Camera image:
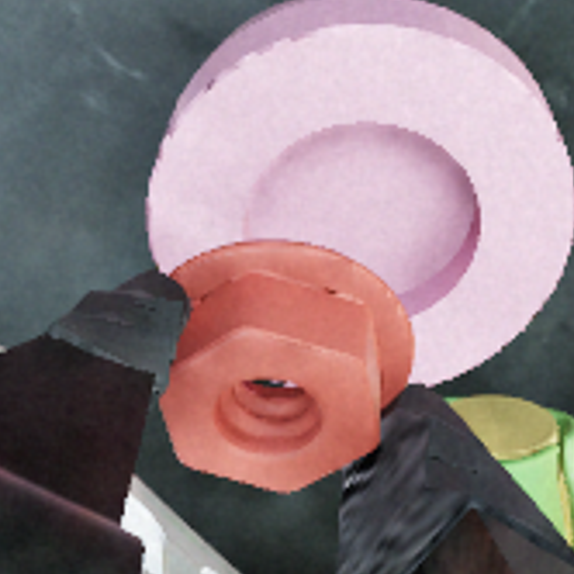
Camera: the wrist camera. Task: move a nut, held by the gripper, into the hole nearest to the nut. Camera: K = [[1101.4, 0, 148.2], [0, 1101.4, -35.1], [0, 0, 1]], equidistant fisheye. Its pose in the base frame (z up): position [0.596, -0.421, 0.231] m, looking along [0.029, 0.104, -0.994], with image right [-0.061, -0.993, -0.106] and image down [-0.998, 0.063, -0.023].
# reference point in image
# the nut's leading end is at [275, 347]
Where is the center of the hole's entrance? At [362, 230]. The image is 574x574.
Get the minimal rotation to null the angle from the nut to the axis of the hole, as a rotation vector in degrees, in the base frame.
[1, 5, 0]

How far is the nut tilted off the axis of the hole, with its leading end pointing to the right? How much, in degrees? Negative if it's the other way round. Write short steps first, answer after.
Leading end at [275, 347]
10 mm back along its center line: [269, 402]
If it were straight, that would be at [270, 397]
The difference has a component of 1.2 px to the left
At about 8.57 px/mm, that's 1.2 / 8.57 = 0.1 mm
Its rear end leans asin(0.1 / 10) = 1° that way, so its leading end points to the right
Final answer: 1

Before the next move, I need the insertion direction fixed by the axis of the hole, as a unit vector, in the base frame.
[0.30, -0.07, -0.95]

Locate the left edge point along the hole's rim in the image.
[243, 228]

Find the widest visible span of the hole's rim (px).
238

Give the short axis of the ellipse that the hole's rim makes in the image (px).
204

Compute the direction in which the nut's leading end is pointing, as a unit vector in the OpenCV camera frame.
[0.16, -0.37, 0.92]

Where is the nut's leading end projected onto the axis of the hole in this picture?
[365, 353]

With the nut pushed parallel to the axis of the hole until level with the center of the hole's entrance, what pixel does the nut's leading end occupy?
[286, 225]

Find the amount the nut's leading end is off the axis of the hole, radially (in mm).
11.3
